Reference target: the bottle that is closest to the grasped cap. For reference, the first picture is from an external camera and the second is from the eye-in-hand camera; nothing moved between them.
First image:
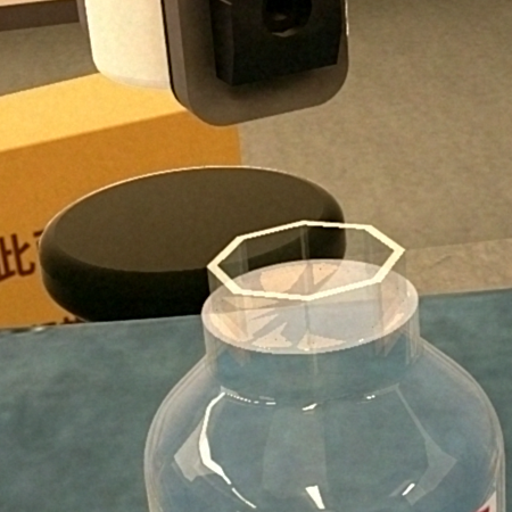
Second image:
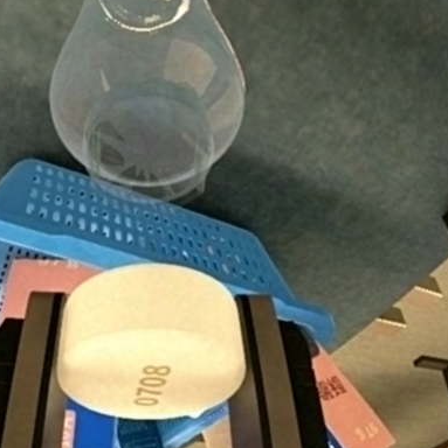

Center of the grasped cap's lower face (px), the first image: (221, 54)
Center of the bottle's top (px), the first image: (305, 258)
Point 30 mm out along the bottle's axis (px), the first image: (289, 69)
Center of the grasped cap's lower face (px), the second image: (150, 316)
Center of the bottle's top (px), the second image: (148, 172)
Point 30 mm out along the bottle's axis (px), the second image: (149, 267)
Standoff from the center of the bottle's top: 34.5 mm
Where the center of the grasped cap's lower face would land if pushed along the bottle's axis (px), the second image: (149, 204)
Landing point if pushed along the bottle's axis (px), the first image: (244, 275)
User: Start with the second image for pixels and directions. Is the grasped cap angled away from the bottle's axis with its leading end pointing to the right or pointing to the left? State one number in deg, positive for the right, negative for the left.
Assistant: -0.7
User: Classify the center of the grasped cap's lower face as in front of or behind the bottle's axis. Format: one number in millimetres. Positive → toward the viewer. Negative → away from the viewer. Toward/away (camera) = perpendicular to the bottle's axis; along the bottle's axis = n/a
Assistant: -10.5
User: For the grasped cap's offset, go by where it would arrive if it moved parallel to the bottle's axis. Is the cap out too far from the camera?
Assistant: Yes
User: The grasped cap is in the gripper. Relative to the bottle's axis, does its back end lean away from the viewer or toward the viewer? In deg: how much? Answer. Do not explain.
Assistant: 0.2° toward
